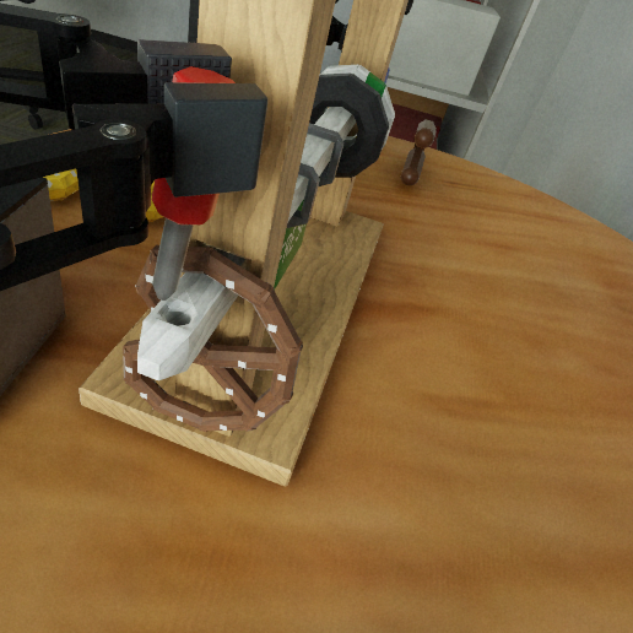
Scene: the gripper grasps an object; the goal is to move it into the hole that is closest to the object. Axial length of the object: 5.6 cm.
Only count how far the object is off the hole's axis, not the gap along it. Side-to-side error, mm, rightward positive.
-4 mm
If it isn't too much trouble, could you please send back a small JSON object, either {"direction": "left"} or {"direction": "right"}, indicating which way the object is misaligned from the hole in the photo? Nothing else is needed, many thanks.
{"direction": "left"}
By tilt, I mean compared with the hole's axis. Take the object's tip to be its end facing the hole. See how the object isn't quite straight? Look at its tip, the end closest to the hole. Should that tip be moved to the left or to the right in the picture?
Right
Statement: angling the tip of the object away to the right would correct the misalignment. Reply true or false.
true
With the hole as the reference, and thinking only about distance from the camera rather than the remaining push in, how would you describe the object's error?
Further from the camera than the target
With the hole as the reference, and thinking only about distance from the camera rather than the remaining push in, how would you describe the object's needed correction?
Closer to the camera
